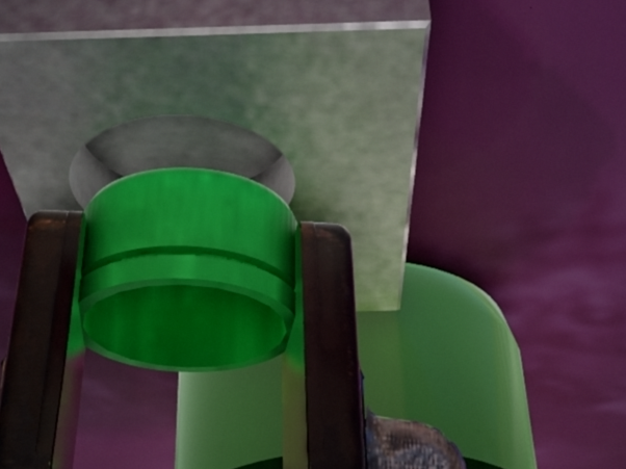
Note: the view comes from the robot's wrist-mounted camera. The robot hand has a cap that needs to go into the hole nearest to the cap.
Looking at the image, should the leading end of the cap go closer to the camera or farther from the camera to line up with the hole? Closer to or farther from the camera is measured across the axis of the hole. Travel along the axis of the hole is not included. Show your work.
Leading end at (191,217), hole at (182,185)
Gap along the axis ≈ 2.5 mm
Pushed straight in, it lands at (191,202)
Its miss has a component of 17.0 px farther from the camera
Scale that way ≈ 4.24 px/mm
Offset = 17.0 / 4.24 = 4.0 mm
Answer: closer
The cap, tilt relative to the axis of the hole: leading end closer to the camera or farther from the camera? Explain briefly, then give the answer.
If it were straight, the cap would be seen about 56° from end-on
It's seen about 61° from end-on
Its back end leans 61 - 56 = 5° farther from the camera, so its leading end points closer to the camera
Answer: closer
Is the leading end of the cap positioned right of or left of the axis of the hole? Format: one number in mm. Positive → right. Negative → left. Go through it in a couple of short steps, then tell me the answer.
Leading end at (191,217), hole at (182,185)
Gap along the axis ≈ 2.5 mm
Pushed straight in, it lands at (191,202)
Its miss has a component of 9.7 px right
Scale that way ≈ 7.42 px/mm
Offset = 9.7 / 7.42 = 1.3 mm
Answer: 1.3
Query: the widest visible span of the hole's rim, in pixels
225 px
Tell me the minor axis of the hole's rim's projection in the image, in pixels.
130 px
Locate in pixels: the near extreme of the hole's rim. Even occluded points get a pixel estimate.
(185,114)
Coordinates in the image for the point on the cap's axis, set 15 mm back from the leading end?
(185,318)
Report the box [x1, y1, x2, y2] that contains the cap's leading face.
[85, 161, 296, 265]
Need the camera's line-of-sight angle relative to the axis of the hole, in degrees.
55°
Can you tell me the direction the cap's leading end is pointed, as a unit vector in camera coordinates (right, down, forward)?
[0.01, -0.86, 0.51]
